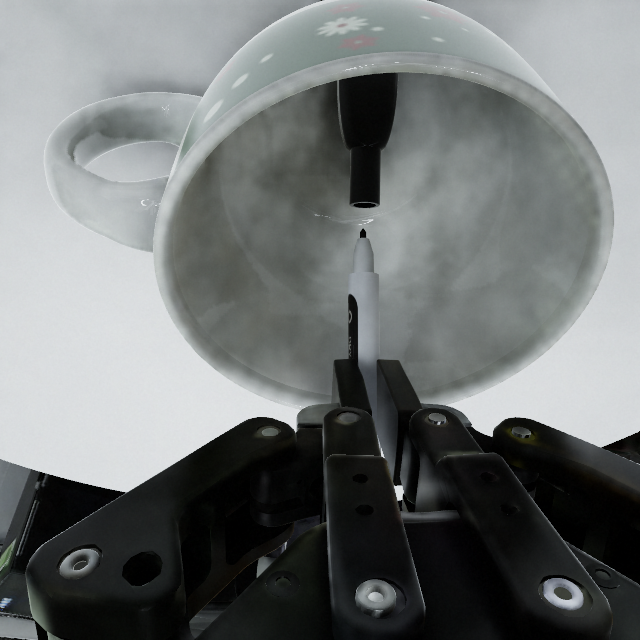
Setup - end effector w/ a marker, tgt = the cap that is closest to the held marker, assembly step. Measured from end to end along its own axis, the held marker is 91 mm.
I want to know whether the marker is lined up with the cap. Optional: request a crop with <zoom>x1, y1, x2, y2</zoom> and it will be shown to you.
<zoom>260, 140, 430, 310</zoom>
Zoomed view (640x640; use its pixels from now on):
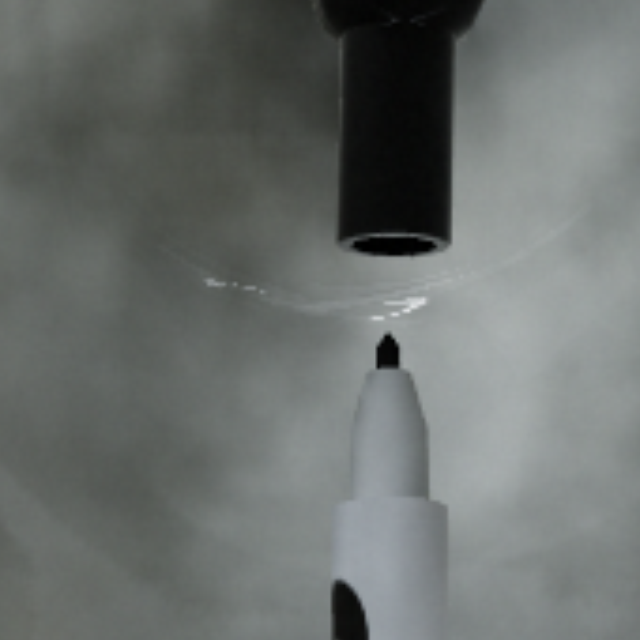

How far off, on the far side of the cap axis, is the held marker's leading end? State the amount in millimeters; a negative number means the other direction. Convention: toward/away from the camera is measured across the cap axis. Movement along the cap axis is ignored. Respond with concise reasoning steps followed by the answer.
Leading end at [388, 329], cap at [393, 246]
Gap along the axis ≈ 7.7 mm
Pushed straight in, it lands at [389, 241]
Its miss has a component of 4.4 px to the near side
Scale that way ≈ 2.64 px/mm
Offset = 4.4 / 2.64 = 1.7 mm
Final answer: -1.7

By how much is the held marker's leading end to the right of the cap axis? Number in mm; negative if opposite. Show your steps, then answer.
Leading end at [388, 329], cap at [393, 246]
Gap along the axis ≈ 7.7 mm
Pushed straight in, it lands at [389, 241]
Its miss has a component of 3.9 px left
Scale that way ≈ 11.44 px/mm
Offset = 3.9 / 11.44 = 0.3 mm
Final answer: -0.3

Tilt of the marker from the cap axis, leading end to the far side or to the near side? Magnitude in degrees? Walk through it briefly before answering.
If it were straight, the marker would be seen about 79° from end-on
It's seen about 73° from end-on
Its tail end leans 79 - 73 = 6° to the near side, so its leading end points to the far side
Final answer: Far side, 6°
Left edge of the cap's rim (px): [351, 245]
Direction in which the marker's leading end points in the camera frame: [0.00, -0.99, 0.14]
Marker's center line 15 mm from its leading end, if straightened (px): [384, 501]
